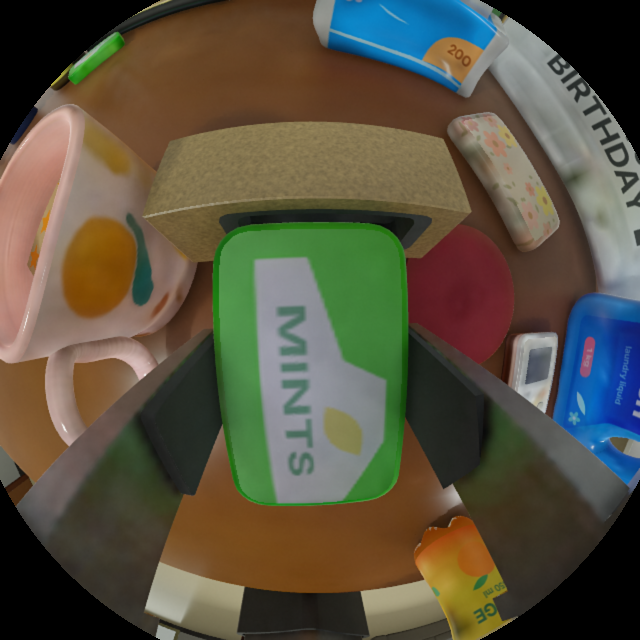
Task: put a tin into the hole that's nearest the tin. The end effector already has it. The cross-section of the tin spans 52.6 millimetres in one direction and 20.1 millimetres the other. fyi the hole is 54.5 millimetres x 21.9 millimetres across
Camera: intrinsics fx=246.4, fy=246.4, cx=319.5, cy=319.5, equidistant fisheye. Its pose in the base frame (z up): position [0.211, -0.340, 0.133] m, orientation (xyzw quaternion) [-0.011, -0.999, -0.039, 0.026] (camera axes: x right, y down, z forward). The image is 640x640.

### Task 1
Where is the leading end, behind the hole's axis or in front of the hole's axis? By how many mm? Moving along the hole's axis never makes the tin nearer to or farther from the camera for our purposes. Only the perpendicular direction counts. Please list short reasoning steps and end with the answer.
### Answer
Leading end at (309, 230), hole at (326, 231)
Gap along the axis ≈ 3.0 mm
Pushed straight in, it lands at (308, 222)
Its miss has a component of 10.2 px toward the viewer
Scale that way ≈ 1.58 px/mm
Offset = 10.2 / 1.58 = 6.5 mm
Answer: 6.5 mm in front
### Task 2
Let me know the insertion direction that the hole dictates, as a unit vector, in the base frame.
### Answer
[0.00, -0.97, -0.23]
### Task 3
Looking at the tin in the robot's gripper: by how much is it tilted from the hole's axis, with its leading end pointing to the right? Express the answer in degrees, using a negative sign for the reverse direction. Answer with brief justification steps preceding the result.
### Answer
Leading end at (309, 230)
50 mm back along its center line: (313, 399)
If it were straight, that would be at (313, 407)
The difference has a component of 1.5 px to the left
At about 3.57 px/mm, that's 1.5 / 3.57 = 0.4 mm
Its back end leans asin(0.4 / 50) = 0° that way
Answer: 0
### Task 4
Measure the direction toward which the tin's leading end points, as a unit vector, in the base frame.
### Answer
[0.00, -1.00, -0.06]
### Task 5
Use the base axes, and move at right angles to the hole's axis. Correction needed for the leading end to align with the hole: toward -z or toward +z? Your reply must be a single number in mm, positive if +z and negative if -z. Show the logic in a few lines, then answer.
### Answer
Move to the right ≈ 5.5 mm, along [-1.00, -0.01, 0.06]
Move away from the viewer ≈ 6.4 mm, along [-0.06, 0.23, -0.97]
z: 5.5 × 0.06 + 6.4 × -0.97 = -5.9 mm
Answer: -5.9
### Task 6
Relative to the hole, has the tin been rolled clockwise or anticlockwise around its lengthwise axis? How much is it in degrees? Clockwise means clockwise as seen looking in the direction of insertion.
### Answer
0°
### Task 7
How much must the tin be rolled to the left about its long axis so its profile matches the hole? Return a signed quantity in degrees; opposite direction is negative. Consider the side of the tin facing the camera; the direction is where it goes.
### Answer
0
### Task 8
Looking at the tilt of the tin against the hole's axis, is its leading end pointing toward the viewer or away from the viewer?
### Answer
toward
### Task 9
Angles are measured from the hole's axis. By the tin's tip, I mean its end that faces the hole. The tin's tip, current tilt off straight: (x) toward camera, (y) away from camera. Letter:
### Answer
x
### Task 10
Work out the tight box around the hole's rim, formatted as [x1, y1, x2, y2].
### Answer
[235, 217, 418, 248]
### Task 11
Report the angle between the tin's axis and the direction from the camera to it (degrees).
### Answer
71
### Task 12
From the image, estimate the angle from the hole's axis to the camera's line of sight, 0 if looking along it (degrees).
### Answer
61
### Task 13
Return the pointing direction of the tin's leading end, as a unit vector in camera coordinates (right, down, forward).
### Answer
[-0.02, -1.00, -0.02]
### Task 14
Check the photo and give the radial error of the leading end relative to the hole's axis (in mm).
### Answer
8.4
